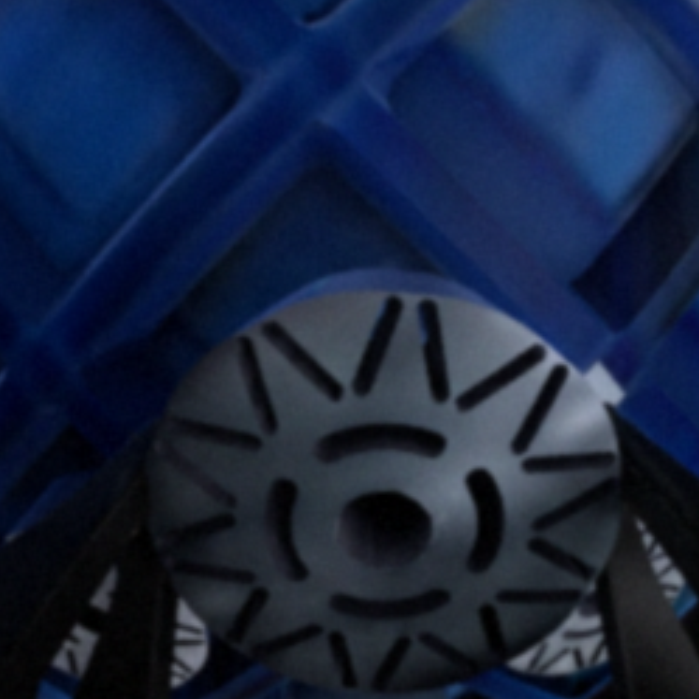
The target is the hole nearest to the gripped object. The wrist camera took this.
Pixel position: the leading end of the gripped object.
(382, 437)
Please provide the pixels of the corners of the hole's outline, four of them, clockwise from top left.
(317, 108), (585, 371), (348, 594), (70, 372)
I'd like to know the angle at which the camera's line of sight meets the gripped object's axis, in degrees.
21°
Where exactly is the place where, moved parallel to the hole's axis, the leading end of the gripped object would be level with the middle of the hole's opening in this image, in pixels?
(368, 389)
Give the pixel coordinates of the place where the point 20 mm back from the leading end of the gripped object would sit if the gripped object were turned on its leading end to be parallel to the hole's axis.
(395, 482)
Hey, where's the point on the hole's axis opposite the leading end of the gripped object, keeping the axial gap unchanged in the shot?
(337, 436)
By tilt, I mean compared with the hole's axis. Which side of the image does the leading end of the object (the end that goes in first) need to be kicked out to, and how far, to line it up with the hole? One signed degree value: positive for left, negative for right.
6°
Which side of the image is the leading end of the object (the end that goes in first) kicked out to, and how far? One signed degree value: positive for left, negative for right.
-6°
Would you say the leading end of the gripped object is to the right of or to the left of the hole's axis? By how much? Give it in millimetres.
right, 9 mm
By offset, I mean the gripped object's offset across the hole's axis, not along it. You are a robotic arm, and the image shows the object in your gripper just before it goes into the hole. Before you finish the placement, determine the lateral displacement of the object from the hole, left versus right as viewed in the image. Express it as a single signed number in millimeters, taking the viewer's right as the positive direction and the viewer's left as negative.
+9 mm
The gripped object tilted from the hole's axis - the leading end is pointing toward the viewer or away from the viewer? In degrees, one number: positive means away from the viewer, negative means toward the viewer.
5
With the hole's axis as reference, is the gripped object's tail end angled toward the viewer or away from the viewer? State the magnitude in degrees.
toward, 5°
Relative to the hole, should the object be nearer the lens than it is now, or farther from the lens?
Nearer
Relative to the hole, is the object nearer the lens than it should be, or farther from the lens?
Farther
